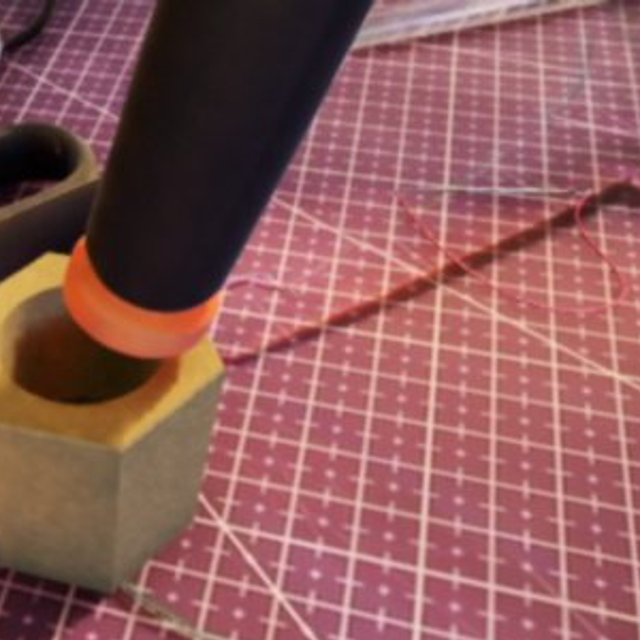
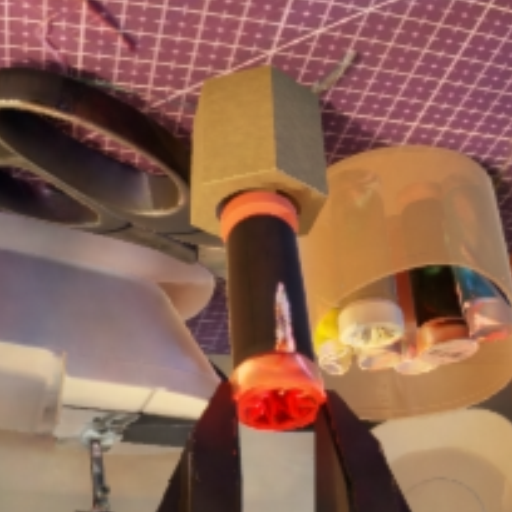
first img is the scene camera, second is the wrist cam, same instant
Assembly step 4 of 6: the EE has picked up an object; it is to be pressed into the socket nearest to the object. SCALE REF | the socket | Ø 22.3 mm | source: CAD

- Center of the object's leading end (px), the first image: (136, 301)
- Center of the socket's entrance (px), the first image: (80, 340)
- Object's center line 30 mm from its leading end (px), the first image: (235, 62)
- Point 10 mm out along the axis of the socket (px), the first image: (80, 279)
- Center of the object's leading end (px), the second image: (259, 219)
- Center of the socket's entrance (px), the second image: (258, 211)
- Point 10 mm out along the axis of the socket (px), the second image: (259, 244)
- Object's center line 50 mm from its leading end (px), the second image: (276, 388)
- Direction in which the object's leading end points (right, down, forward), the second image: [-0.11, -0.69, 0.72]
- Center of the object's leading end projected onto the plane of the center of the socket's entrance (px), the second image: (258, 197)
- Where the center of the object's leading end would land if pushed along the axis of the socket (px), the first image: (133, 341)
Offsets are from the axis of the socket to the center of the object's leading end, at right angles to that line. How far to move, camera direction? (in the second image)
6.8 mm away from the camera.
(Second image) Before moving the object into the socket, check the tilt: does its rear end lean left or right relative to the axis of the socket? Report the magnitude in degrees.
Right, 2.3°
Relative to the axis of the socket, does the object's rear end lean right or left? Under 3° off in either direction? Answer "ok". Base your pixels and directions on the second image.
ok
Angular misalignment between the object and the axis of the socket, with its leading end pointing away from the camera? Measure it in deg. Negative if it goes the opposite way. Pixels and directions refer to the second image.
14.1
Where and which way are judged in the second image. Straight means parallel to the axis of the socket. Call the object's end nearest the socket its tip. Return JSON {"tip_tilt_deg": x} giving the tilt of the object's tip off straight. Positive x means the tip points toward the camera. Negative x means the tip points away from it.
{"tip_tilt_deg": -14.1}
